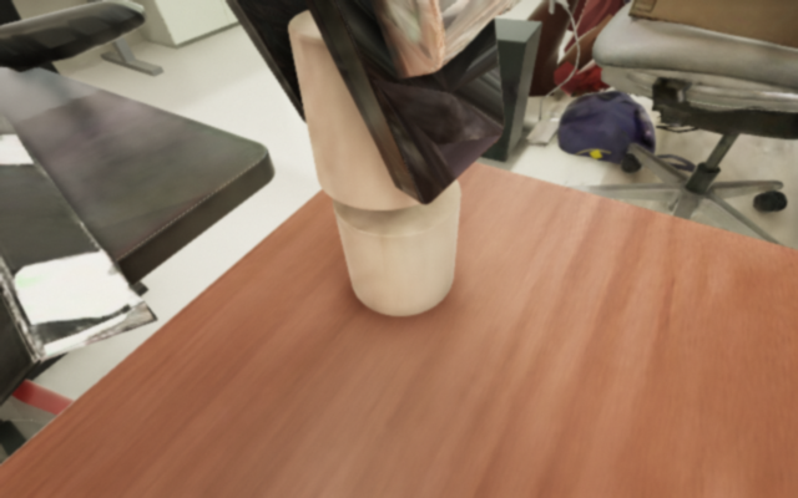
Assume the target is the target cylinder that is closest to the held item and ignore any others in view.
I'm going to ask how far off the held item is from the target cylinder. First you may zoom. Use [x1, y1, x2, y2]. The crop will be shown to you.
[240, 60, 500, 320]
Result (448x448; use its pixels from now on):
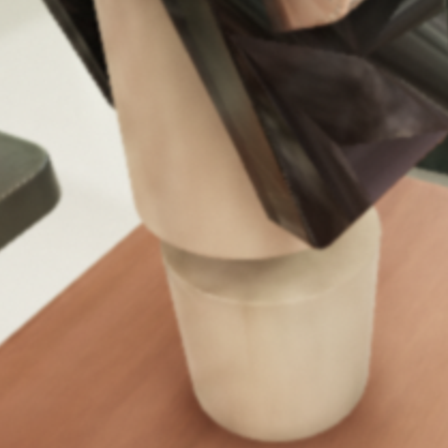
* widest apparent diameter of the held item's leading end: 229 px
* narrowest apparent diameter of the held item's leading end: 126 px
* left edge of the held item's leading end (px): (134,197)
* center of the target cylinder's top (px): (269,225)
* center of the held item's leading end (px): (249,190)
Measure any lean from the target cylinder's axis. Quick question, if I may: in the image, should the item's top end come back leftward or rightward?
It should come back 3° leftward.
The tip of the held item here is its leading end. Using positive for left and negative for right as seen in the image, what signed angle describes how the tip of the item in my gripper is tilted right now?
3°
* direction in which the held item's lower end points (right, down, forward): [0.02, 0.71, 0.70]
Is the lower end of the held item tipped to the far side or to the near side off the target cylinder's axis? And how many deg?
near side, 2°
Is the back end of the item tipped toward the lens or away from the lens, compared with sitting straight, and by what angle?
Away from the lens, 2°
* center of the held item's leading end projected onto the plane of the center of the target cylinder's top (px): (252,217)
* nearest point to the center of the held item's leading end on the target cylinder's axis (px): (266,197)
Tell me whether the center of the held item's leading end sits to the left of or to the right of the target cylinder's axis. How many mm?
left, 2.1 mm
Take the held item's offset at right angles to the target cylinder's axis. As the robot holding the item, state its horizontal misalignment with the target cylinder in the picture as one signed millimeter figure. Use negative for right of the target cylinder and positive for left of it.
+2.1 mm
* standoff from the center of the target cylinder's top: 4.3 mm
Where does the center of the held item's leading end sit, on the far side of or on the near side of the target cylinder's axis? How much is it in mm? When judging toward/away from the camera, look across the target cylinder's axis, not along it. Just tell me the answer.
far side, 1.9 mm
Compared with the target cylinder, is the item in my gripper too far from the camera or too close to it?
It's too far from the camera.
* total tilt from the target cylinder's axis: 4°
